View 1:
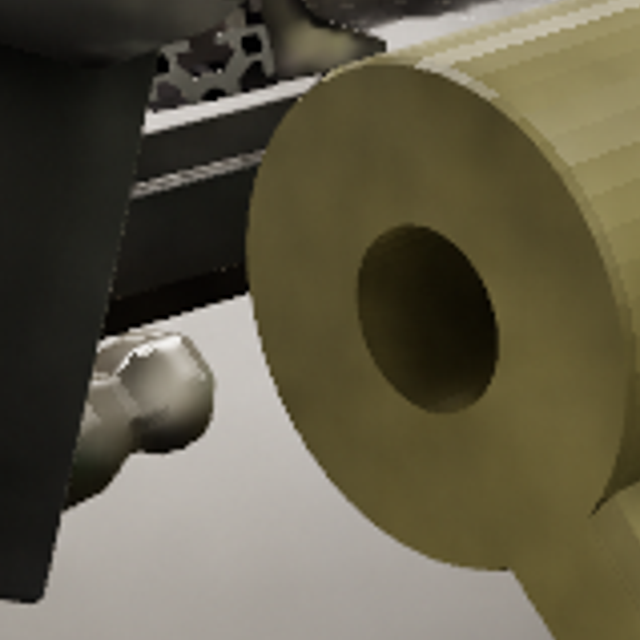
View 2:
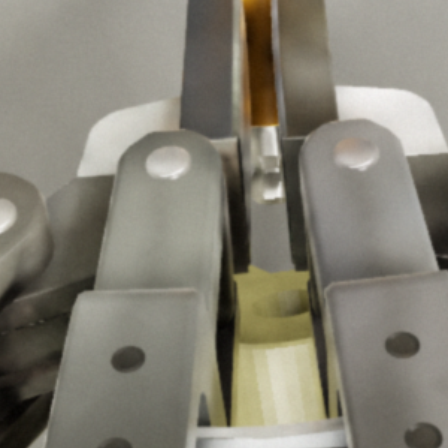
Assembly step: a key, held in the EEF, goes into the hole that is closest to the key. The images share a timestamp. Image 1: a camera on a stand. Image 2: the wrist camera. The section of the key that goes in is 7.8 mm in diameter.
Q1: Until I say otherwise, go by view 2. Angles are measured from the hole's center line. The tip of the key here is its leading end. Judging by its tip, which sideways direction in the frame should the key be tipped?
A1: Right
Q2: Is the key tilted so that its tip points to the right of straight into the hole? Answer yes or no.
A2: no
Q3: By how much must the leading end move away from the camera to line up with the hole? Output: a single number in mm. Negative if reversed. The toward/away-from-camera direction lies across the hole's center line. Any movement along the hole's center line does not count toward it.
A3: 2
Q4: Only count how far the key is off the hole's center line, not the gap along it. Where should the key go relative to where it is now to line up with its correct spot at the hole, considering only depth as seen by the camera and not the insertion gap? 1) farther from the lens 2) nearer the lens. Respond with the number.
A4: 1
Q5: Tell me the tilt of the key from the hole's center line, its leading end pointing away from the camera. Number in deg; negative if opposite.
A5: -5.5
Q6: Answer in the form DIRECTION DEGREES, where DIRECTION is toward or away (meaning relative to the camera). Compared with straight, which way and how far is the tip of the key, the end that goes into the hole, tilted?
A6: toward 5.5
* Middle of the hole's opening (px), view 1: (425, 319)
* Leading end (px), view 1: (188, 374)
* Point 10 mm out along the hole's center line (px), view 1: (290, 376)
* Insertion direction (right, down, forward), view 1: [0.59, -0.20, 0.78]
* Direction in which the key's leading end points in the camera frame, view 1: [0.63, -0.30, 0.72]
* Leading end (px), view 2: (273, 202)
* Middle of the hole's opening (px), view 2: (287, 303)
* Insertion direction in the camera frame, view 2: [0.16, 0.98, 0.12]
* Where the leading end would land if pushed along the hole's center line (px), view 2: (290, 307)
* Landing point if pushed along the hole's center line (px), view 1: (412, 284)
